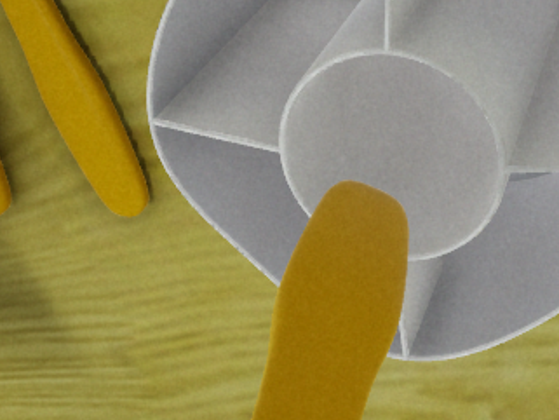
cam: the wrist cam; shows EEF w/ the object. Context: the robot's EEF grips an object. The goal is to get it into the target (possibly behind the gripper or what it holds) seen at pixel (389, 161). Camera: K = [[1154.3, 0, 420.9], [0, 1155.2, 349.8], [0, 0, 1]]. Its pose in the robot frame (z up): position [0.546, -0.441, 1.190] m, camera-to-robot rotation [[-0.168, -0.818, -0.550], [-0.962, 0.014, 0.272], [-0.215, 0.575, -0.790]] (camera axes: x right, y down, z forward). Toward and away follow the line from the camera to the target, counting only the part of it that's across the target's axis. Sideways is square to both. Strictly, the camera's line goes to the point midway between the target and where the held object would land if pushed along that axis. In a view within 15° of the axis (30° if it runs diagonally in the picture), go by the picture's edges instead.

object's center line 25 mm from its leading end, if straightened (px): (337, 256)
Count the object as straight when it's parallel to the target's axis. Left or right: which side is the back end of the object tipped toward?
Right
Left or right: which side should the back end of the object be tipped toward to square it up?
Left
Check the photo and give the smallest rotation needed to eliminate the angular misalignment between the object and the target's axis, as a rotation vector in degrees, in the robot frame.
[-8, -2, 0]
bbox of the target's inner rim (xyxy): [284, 55, 498, 256]
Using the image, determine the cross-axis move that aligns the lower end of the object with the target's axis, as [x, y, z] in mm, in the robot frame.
[-0.2, -0.2, 0.0]
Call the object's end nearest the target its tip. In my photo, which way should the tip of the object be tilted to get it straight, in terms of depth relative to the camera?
Toward the camera
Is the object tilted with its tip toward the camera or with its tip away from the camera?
It's tilted 7° with its tip away from the camera.
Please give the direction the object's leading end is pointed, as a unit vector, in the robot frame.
[-0.04, 0.14, -0.99]
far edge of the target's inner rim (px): (347, 242)
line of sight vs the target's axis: 30°
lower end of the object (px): (370, 195)
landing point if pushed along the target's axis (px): (388, 161)
